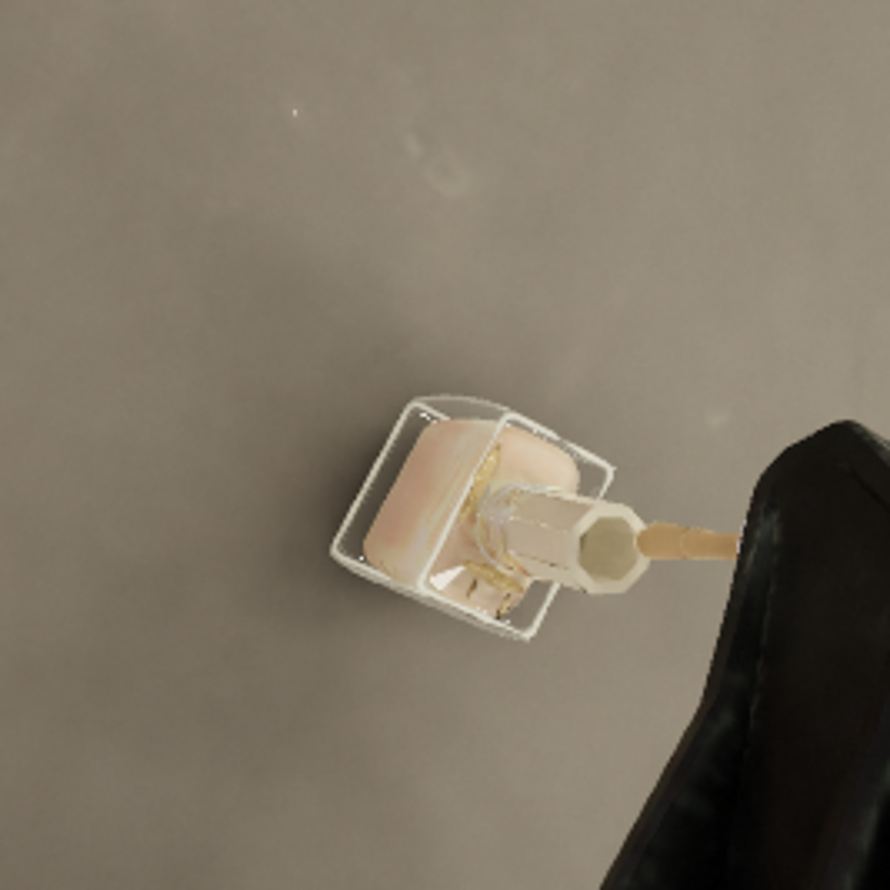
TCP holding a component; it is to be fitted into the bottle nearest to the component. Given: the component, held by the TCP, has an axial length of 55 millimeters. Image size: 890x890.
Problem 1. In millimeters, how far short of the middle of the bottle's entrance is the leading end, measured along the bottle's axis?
2 mm
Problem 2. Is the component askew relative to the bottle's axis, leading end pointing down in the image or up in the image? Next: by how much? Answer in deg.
6° down
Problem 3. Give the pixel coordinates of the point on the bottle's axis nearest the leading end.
[617, 551]
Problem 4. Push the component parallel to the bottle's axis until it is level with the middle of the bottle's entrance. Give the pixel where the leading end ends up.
[632, 537]
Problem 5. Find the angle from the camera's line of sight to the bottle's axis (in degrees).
27
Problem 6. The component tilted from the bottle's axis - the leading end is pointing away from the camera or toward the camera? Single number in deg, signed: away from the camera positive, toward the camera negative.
-7
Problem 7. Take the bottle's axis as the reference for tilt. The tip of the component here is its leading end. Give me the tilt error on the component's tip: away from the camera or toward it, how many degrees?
Toward the camera, 7°
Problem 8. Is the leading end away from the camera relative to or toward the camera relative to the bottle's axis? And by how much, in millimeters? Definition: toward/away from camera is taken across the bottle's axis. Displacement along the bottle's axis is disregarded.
2 mm away
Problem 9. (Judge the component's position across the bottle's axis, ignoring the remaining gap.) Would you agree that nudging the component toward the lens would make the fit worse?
No
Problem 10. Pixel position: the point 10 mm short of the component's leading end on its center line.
[692, 543]
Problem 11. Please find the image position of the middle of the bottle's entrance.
[608, 549]
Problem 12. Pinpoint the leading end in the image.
[640, 539]
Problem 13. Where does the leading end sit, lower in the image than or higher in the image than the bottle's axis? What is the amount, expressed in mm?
2 mm higher
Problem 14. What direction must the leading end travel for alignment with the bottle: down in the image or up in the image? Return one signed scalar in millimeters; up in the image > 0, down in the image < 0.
-2
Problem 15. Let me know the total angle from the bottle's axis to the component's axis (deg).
9
